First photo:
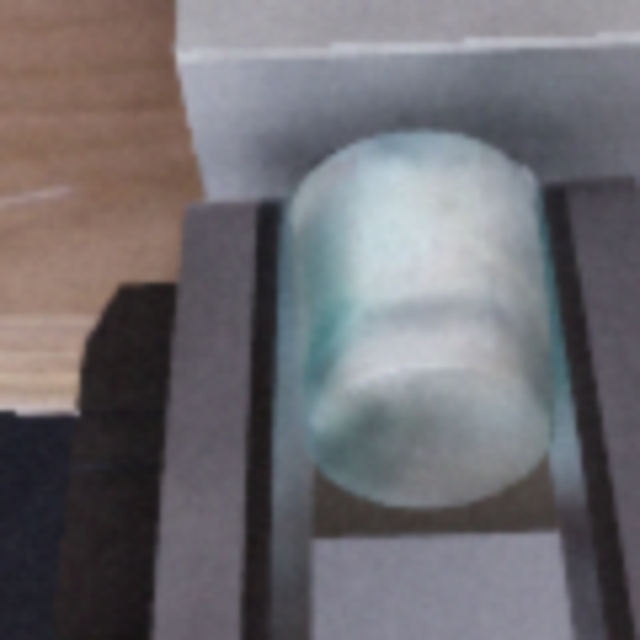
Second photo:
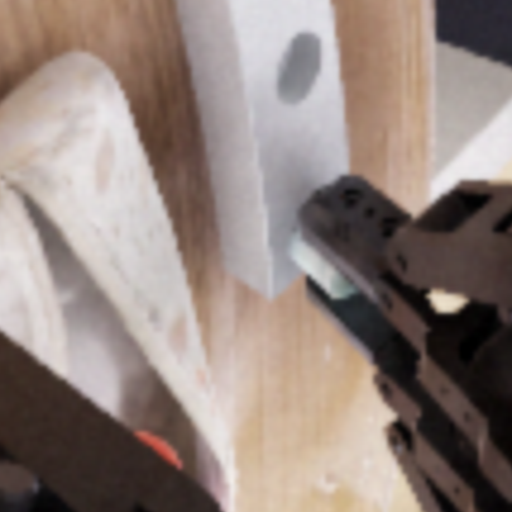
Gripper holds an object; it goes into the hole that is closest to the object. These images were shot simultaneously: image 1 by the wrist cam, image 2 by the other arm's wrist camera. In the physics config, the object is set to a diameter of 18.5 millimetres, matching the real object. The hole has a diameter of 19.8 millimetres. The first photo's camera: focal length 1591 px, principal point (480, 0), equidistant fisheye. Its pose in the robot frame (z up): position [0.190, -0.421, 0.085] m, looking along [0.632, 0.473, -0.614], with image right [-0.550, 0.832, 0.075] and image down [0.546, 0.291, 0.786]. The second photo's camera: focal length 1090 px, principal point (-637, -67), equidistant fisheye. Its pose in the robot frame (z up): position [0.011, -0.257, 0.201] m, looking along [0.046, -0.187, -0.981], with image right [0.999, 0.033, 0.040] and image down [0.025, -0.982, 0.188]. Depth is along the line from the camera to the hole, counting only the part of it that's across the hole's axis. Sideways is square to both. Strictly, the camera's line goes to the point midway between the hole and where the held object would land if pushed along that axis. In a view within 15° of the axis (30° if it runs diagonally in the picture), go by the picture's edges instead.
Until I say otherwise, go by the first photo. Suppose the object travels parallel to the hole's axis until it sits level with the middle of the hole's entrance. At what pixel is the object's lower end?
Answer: (412, 174)
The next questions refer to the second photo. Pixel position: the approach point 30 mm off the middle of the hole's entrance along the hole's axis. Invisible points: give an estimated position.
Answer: (390, 262)
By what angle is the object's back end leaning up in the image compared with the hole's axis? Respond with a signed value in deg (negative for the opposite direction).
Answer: -11.2
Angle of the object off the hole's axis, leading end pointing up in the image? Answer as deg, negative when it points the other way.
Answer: 11.2
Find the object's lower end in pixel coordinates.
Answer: (315, 233)
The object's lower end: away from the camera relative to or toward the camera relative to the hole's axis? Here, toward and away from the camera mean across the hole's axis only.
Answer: toward
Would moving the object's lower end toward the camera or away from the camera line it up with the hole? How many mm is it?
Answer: away, 3 mm
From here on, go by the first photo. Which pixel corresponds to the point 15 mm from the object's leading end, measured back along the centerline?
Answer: (427, 384)
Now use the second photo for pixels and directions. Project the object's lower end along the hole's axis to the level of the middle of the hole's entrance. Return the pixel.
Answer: (305, 228)
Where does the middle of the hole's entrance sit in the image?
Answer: (315, 219)
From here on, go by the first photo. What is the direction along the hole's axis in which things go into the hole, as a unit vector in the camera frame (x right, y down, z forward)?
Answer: [-0.07, -0.79, 0.61]
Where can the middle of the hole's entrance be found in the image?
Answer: (410, 205)
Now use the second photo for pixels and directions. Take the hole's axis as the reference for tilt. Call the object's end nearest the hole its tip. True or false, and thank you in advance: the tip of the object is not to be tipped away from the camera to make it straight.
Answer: True
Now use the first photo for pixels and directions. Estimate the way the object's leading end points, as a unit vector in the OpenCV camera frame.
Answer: [-0.08, -0.61, 0.79]
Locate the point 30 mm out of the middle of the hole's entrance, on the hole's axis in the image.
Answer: (434, 580)
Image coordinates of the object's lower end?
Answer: (415, 223)
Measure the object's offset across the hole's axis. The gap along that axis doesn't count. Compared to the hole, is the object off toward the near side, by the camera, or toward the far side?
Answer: Toward the near side, 4 mm.
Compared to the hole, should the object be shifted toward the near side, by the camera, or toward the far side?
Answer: Toward the far side, 4 mm.
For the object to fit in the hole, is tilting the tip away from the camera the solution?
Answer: No
